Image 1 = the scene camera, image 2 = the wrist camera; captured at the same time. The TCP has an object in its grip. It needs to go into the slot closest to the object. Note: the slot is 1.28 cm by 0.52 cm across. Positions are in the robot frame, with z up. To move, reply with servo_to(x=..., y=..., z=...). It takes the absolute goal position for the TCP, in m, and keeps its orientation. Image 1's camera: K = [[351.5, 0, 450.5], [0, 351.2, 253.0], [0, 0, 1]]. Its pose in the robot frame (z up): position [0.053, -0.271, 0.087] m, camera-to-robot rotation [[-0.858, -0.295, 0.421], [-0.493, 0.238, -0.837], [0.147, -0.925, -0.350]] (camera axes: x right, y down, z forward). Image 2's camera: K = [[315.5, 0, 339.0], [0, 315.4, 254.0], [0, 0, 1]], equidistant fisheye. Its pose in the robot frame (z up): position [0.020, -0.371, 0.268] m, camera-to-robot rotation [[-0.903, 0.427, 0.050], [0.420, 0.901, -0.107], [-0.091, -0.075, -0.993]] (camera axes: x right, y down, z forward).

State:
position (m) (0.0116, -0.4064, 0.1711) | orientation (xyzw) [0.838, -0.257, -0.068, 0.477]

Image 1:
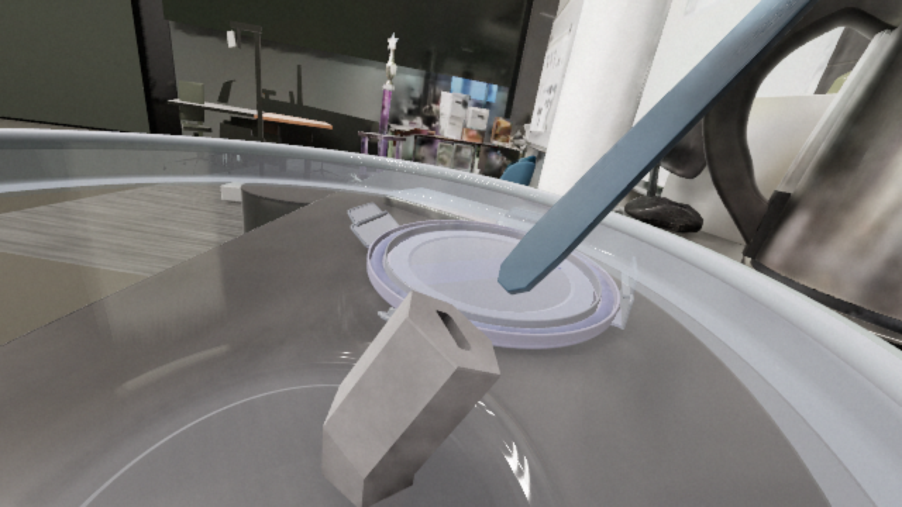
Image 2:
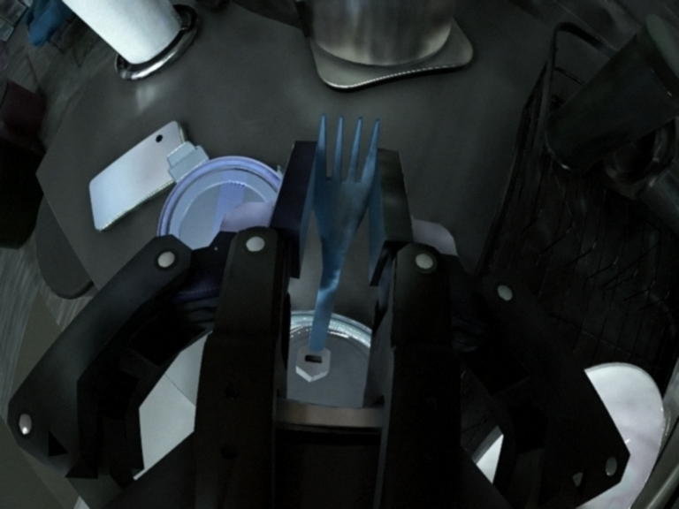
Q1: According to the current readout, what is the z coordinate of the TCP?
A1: 0.1711
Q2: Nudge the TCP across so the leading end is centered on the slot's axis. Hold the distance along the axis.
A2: servo_to(x=0.0136, y=-0.4037, z=0.1728)
